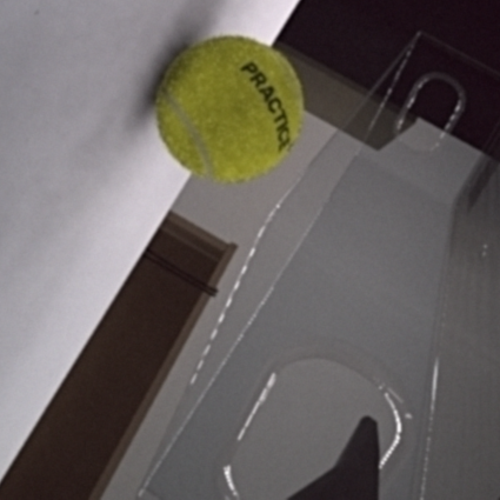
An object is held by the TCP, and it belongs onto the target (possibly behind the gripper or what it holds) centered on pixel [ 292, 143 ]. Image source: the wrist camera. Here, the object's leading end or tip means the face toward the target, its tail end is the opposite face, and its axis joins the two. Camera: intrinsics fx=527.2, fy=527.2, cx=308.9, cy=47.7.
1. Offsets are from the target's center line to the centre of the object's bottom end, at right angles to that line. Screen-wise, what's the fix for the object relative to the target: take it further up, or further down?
Take it further down on the screen.
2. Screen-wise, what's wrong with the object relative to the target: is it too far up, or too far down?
It's too far up on the screen.
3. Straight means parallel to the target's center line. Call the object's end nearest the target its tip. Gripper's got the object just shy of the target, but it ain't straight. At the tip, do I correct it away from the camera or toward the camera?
Toward
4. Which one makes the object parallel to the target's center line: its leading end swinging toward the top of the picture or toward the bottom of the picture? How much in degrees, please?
Down, 1 degree
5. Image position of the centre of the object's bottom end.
(338, 165)
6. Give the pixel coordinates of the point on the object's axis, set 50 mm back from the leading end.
(440, 223)
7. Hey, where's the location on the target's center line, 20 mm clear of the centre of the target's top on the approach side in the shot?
(330, 164)
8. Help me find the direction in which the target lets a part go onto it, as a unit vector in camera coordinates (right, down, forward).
[-0.88, -0.48, 0.06]
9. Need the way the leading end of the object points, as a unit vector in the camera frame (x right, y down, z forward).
[-0.87, -0.46, 0.21]
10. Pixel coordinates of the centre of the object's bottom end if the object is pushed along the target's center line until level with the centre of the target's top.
(293, 140)
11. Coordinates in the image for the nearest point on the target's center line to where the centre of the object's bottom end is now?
(336, 167)
